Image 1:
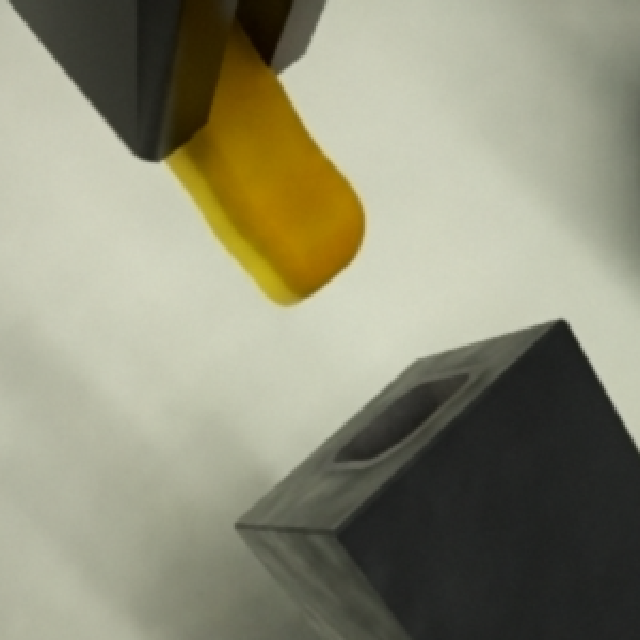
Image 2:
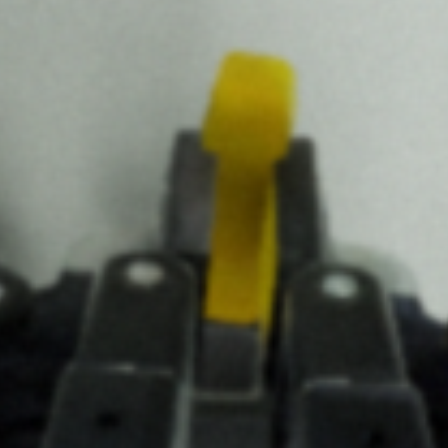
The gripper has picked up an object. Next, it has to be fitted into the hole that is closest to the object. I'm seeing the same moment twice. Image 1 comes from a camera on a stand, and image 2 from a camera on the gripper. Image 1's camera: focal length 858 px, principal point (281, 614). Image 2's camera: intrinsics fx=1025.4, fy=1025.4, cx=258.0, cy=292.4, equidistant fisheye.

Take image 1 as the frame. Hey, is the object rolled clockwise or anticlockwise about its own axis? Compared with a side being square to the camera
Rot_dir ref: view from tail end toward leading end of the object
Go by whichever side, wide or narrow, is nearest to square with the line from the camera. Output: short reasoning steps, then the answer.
Across its leading end, its midline runs from (292, 312) to (359, 259)
Square to the camera, that would run from (289, 312) to (363, 259)
So it's rolled about 20° anticlockwise
Answer: Anticlockwise
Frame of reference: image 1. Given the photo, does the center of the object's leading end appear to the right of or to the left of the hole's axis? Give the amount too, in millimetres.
1.5 mm right
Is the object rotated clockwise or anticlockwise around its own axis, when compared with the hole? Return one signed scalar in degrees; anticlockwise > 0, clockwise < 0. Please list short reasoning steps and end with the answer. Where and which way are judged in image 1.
Across its leading end, its midline runs from (292, 312) to (359, 259)
Matched to the hole, that would run from (294, 311) to (356, 260)
So it's rolled about 9° clockwise
Answer: -9
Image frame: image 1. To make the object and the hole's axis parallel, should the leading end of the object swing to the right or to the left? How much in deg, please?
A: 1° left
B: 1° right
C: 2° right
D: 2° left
C
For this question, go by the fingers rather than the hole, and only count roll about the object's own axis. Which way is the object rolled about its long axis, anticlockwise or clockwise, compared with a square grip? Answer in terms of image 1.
Clockwise
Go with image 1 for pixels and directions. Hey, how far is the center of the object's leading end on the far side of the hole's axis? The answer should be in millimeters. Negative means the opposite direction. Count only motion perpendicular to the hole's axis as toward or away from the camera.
1.1
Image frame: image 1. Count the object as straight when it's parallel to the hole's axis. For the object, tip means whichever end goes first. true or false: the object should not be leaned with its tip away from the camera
true
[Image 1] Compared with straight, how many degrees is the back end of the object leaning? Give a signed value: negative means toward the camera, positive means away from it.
-2°
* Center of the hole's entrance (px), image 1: (398, 419)
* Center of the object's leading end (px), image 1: (326, 286)
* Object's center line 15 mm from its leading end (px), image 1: (248, 158)
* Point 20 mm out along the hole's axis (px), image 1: (299, 270)
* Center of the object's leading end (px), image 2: (230, 304)
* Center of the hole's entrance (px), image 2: (217, 361)
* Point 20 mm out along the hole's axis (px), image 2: (221, 293)
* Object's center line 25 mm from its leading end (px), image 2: (240, 209)
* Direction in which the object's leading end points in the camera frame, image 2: [-0.08, 0.62, 0.78]
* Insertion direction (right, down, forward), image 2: [-0.07, 0.66, 0.75]
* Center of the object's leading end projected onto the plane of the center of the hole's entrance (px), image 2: (226, 360)
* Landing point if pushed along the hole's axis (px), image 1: (408, 410)
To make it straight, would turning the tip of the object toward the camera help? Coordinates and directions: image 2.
Yes
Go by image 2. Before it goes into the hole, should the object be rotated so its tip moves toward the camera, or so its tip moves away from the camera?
It should be rotated so its tip moves toward the camera.
